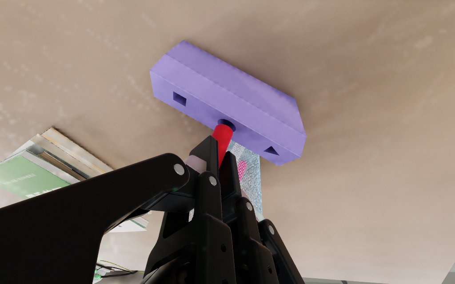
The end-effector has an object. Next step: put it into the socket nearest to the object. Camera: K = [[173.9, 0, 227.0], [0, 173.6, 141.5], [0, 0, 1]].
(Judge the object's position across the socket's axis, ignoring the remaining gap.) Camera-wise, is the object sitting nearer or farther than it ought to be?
nearer

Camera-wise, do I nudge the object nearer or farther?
farther

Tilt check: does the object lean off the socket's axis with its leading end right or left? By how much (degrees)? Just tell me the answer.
Left, 3°

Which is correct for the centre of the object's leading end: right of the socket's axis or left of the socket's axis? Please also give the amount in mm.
0 mm

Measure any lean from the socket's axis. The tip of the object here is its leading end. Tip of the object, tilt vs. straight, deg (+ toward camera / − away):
-7°
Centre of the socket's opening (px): (226, 125)
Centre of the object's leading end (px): (224, 129)
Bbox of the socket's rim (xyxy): [217, 118, 235, 132]
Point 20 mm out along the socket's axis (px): (215, 145)
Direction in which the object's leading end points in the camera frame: [0.32, -0.78, 0.53]
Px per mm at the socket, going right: 1.2
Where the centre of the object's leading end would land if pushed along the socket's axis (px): (227, 124)
